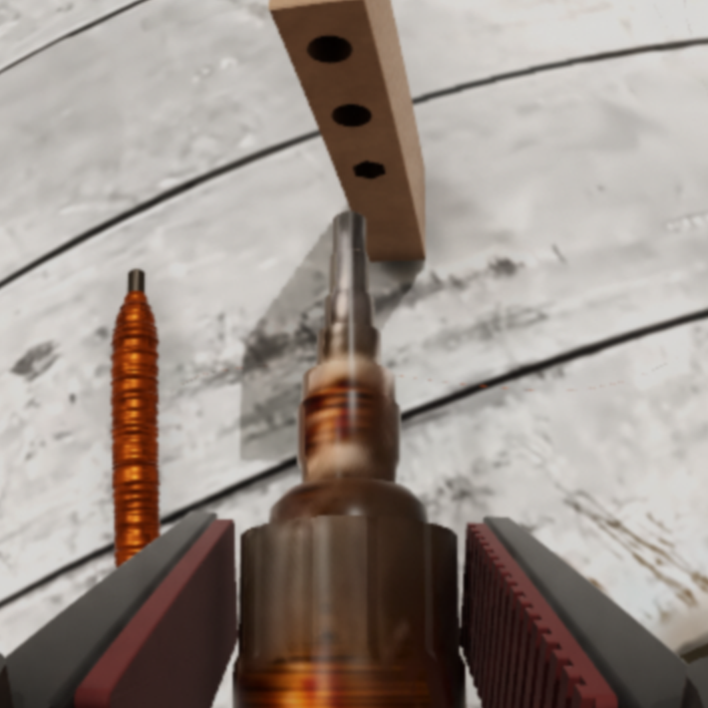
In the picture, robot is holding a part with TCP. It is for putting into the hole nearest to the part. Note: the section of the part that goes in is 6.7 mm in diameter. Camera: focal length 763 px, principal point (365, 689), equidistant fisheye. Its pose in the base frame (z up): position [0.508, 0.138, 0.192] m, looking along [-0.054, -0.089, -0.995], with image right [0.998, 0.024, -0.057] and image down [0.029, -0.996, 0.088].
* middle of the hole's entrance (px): (351, 115)
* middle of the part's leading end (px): (349, 217)
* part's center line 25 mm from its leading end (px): (349, 338)
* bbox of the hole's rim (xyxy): [331, 104, 371, 126]
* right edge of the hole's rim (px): (371, 116)
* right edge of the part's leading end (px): (365, 217)
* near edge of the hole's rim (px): (351, 104)
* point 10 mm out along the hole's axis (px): (350, 154)
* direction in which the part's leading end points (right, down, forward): [0.00, -1.00, -0.01]
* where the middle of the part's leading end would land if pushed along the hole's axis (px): (352, 108)
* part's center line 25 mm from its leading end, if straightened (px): (347, 343)

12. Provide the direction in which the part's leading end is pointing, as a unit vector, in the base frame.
[-0.03, 1.00, -0.08]

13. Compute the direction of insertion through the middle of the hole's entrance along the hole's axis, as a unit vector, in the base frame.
[-0.01, 1.00, 0.00]

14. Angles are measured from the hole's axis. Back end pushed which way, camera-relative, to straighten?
Away from the camera.

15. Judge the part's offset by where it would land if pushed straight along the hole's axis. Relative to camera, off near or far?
Near

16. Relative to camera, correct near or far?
Far

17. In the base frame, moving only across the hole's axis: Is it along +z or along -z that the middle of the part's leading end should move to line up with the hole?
-z

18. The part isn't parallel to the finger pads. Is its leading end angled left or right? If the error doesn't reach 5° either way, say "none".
none
